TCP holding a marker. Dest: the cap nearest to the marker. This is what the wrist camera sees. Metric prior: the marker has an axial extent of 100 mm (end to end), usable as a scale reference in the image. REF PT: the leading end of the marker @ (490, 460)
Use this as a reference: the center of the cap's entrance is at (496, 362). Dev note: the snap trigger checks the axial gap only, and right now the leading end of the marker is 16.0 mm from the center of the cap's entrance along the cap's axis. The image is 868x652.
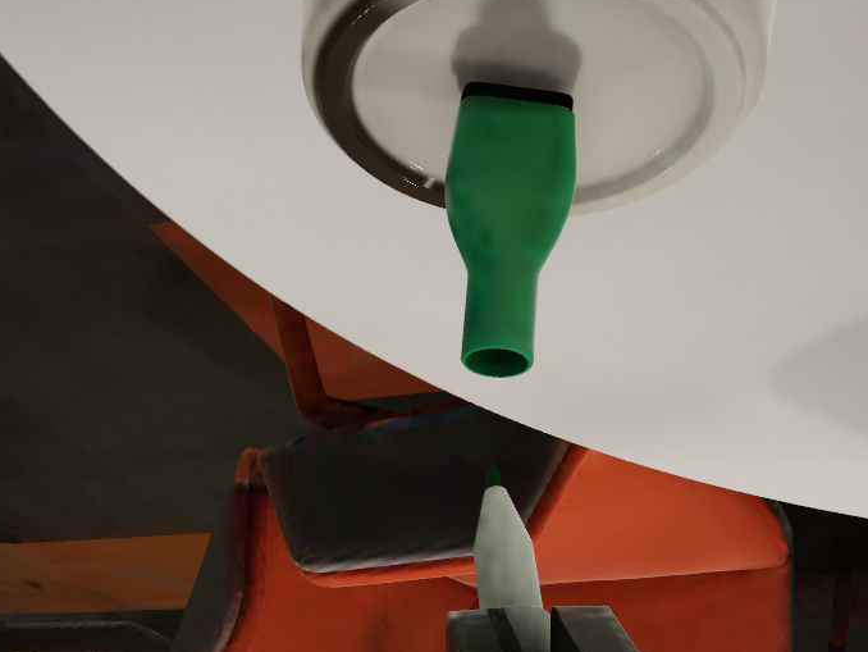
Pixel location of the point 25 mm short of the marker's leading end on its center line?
(512, 620)
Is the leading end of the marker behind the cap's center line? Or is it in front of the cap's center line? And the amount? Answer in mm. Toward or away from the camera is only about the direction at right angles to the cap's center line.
in front, 0.5 mm
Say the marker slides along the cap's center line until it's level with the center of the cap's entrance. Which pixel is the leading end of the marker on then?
(497, 361)
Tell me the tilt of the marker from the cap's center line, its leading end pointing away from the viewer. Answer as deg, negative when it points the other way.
6
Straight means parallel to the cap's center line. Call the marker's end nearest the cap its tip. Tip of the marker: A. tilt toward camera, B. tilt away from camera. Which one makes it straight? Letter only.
A
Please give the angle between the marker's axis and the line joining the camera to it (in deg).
62°
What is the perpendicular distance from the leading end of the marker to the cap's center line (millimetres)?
0.5 mm
